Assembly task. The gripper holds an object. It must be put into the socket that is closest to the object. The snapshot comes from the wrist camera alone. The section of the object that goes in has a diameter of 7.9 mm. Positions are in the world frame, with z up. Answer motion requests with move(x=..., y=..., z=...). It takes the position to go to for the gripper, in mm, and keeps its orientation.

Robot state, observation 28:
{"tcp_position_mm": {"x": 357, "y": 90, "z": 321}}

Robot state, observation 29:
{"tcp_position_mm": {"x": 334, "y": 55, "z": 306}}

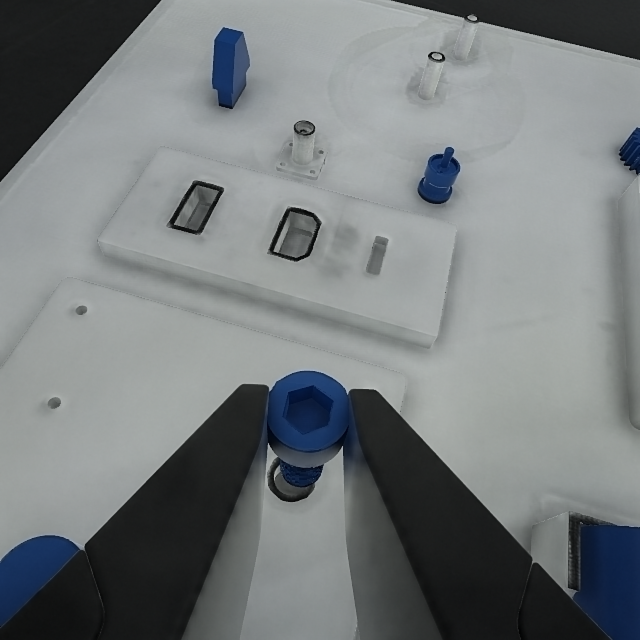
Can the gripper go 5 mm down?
move(x=334, y=55, z=301)
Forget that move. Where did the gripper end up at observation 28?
{"x": 357, "y": 90, "z": 321}
